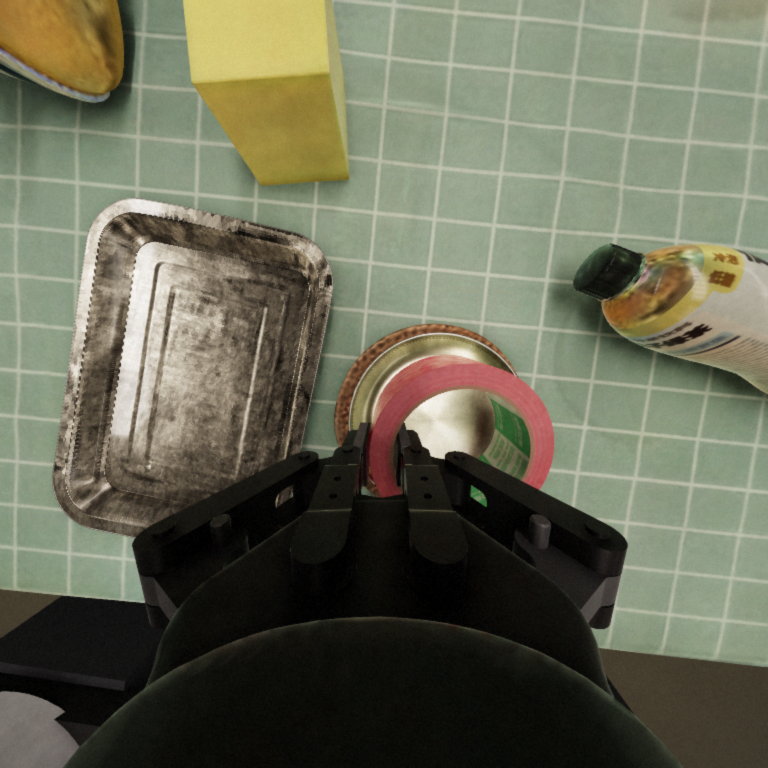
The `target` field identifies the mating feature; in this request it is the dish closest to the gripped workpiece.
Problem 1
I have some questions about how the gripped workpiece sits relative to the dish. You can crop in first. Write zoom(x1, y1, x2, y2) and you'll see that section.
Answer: zoom(320, 270, 610, 560)
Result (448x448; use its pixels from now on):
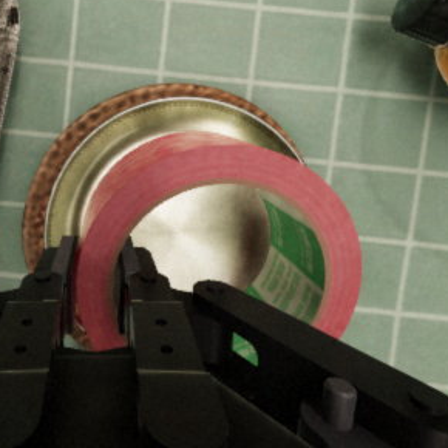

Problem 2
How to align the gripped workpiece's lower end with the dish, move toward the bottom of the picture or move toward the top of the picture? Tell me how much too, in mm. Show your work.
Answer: Leading end at (189, 240), dish at (183, 238)
Gap along the axis ≈ 10.4 mm
Pushed straight in, it lands at (184, 235)
Its miss has a component of 2.5 px toward the top of the picture
Scale that way ≈ 2.0 px/mm
Offset = 2.5 / 2.0 = 1.2 mm
Answer: Down, 1.2 mm

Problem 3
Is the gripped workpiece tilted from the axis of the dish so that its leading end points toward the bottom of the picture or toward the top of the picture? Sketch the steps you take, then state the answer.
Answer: Leading end at (189, 240)
30 mm back along its center line: (207, 270)
If it were straight, that would be at (207, 258)
The difference has a component of 12.8 px toward the bottom of the picture
At about 2.54 px/mm, that's 12.8 / 2.54 = 5.0 mm
Its back end leans asin(5.0 / 30) = 10° that way, so its leading end points toward the top of the picture
Answer: Up

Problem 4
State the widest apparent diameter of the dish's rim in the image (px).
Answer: 270 px

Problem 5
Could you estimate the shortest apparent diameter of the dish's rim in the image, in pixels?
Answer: 264 px

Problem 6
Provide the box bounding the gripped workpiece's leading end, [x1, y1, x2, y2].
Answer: [81, 131, 298, 336]

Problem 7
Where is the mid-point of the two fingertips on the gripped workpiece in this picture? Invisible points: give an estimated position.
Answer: (96, 264)

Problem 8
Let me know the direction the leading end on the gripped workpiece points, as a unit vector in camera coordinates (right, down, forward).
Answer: [0.00, -0.22, 0.97]
